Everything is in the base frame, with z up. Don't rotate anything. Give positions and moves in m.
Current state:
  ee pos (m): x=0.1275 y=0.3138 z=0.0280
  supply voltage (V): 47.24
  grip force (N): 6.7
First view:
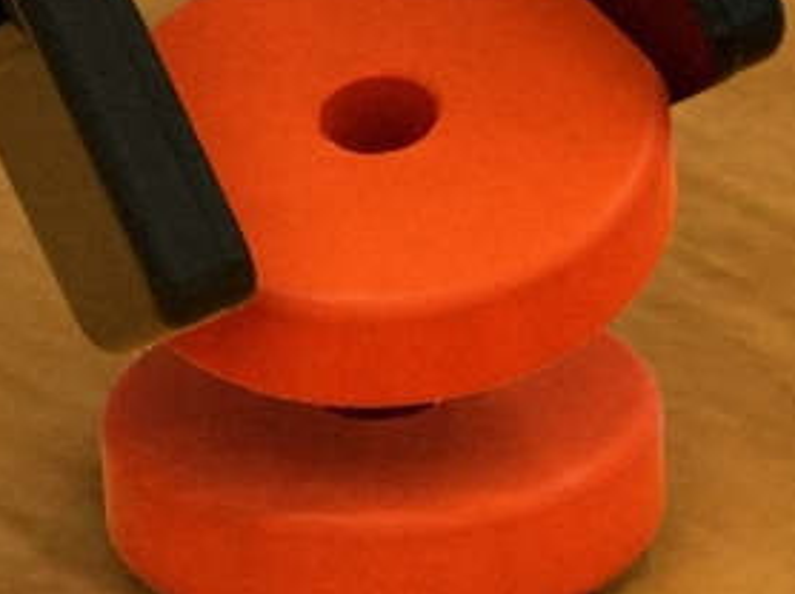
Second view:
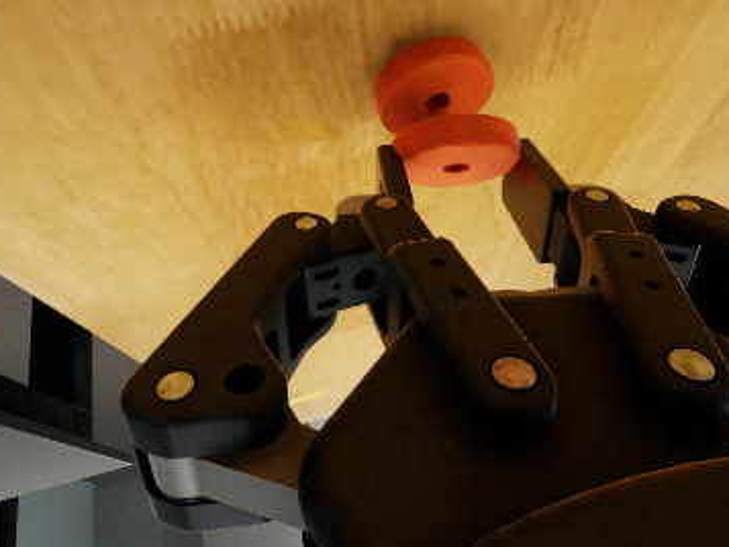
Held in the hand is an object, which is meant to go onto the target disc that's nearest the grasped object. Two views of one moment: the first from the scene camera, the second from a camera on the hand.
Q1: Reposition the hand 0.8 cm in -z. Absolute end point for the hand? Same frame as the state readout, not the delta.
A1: x=0.1275 y=0.3138 z=0.0200
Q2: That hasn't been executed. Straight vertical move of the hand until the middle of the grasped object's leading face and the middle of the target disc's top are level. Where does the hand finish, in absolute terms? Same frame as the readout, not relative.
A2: x=0.1275 y=0.3138 z=0.0148
